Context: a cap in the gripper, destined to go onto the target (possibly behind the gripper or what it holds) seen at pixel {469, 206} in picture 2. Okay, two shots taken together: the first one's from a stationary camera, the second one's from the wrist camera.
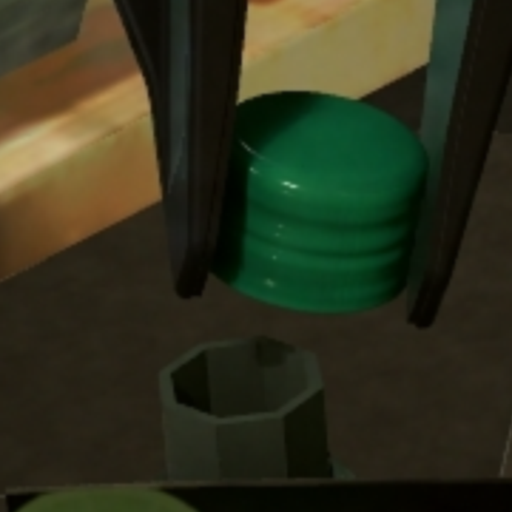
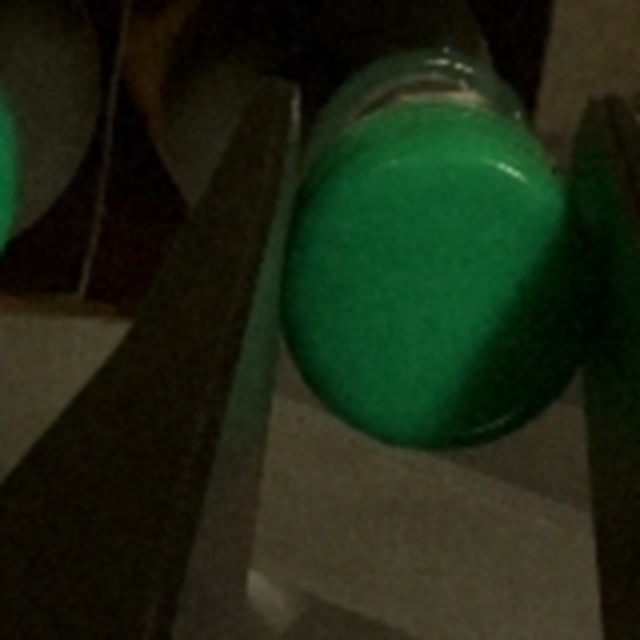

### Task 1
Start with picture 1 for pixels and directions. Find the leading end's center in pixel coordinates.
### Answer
[301, 259]

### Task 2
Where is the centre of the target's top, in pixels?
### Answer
[240, 379]

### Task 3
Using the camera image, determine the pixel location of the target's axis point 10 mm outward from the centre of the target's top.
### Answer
[234, 307]

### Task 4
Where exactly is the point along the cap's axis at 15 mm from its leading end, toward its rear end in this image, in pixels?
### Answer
[323, 147]

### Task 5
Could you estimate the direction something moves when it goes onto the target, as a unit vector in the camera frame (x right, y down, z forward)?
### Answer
[0.06, 0.87, 0.48]

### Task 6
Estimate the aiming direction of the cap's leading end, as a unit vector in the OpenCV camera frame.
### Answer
[-0.17, 0.88, 0.45]

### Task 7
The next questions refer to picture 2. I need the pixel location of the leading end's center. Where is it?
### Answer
[432, 245]

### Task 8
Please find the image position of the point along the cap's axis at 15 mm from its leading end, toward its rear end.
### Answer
[439, 294]

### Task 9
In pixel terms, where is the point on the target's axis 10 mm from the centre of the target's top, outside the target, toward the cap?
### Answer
[501, 229]

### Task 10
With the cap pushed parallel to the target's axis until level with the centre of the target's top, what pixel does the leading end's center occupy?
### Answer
[388, 205]

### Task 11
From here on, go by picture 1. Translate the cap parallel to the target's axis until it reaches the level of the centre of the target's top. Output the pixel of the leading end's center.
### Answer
[310, 374]

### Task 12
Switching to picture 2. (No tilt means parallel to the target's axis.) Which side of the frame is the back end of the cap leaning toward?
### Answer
Left

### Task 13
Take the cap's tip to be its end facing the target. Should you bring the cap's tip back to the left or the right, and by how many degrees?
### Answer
The left, 14°

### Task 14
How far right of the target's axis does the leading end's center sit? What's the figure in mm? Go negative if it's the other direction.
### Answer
-8.3

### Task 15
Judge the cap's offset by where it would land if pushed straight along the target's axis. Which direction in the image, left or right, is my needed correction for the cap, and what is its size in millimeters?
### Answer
Right, 8.3 mm

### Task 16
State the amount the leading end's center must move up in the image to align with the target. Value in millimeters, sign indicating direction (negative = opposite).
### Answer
-0.6

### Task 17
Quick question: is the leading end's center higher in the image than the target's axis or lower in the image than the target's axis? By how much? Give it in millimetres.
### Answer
higher, 0.6 mm
